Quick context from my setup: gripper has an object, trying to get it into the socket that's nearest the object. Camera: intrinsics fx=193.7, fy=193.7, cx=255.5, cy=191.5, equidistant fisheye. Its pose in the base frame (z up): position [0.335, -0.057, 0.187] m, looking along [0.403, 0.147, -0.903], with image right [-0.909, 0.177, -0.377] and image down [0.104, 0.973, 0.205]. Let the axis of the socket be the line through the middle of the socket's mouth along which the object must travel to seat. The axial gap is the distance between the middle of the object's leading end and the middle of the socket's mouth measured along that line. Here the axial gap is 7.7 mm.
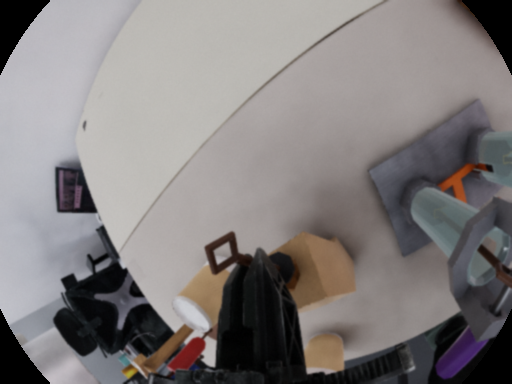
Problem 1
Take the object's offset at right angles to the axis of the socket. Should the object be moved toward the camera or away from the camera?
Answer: away from the camera
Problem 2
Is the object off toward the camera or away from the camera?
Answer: toward the camera
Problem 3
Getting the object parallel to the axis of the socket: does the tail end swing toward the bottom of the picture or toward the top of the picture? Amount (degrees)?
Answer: Down, 4°
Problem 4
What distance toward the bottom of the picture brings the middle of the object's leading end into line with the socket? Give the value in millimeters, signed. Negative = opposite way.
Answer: +3.9
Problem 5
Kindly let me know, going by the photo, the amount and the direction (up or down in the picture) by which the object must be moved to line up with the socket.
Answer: Down, 3.9 mm
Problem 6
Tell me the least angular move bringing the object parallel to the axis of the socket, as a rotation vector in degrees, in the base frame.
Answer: [-3, 10, 9]
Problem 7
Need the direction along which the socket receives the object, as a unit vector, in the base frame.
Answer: [-0.38, 0.55, -0.74]
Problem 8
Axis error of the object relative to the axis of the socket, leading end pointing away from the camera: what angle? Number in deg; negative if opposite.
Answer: +13
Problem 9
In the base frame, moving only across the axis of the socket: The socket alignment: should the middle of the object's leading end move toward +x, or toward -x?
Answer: +x
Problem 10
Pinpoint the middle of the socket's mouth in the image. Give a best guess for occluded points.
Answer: [282, 275]
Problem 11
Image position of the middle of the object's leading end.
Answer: [278, 269]
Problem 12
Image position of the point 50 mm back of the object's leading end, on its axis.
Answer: [233, 256]
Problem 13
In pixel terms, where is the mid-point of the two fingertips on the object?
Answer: [255, 250]
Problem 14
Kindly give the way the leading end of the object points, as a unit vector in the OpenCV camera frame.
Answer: [0.54, 0.45, 0.71]
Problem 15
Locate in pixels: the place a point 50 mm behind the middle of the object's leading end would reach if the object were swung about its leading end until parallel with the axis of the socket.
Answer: [218, 260]
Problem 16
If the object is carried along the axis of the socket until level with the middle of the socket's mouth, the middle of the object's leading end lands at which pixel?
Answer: [285, 270]
